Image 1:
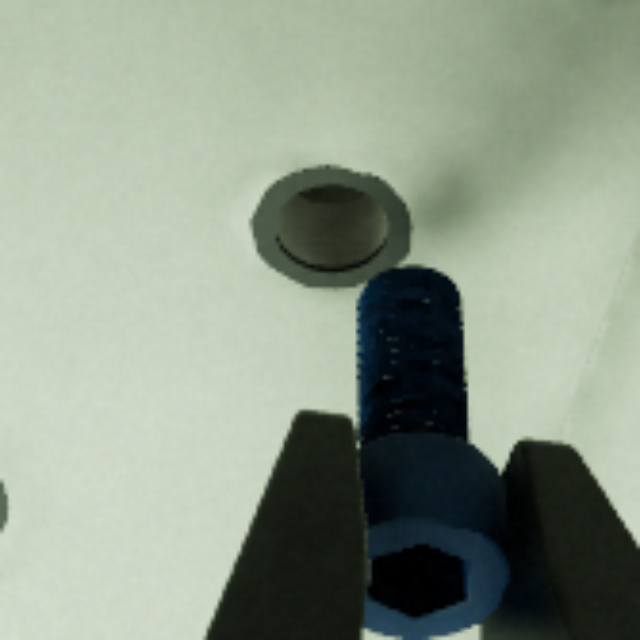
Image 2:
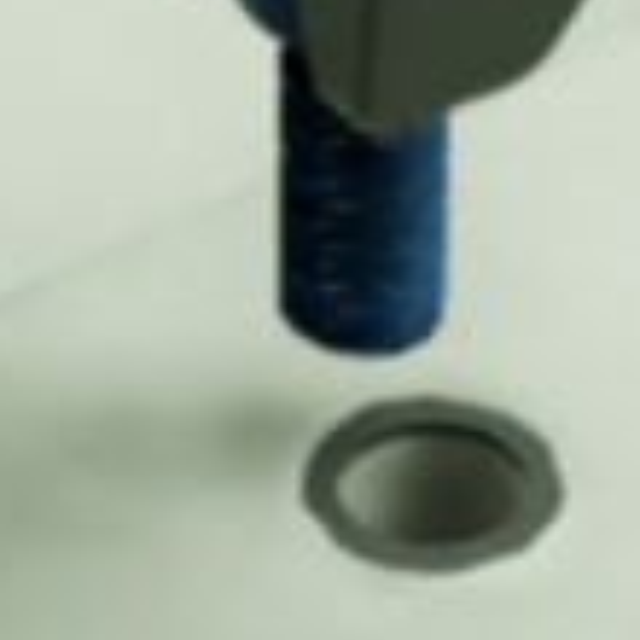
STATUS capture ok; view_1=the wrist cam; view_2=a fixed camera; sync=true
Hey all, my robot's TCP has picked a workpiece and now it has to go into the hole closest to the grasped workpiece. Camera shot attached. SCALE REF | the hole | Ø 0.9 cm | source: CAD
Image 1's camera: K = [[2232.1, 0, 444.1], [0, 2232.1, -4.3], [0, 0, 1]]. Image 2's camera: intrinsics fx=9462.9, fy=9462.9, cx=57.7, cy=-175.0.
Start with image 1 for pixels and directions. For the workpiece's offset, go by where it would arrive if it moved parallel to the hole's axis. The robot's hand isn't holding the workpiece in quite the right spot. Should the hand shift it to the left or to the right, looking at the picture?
It should shift it to the left.

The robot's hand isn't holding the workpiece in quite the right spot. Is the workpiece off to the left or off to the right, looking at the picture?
It's off to the right.

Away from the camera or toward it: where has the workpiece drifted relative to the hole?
Away from it

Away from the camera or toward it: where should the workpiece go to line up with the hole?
Toward it
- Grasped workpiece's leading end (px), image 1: (409, 299)
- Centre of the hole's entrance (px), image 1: (331, 229)
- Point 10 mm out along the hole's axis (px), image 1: (331, 314)
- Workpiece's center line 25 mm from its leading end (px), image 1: (417, 547)
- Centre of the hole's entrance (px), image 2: (433, 483)
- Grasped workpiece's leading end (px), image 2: (362, 310)
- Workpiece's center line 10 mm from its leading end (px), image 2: (363, 149)
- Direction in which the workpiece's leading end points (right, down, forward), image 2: [0.01, 0.80, 0.59]
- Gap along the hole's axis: 7 mm
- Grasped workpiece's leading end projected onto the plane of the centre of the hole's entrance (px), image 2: (363, 412)
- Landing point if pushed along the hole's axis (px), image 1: (407, 245)
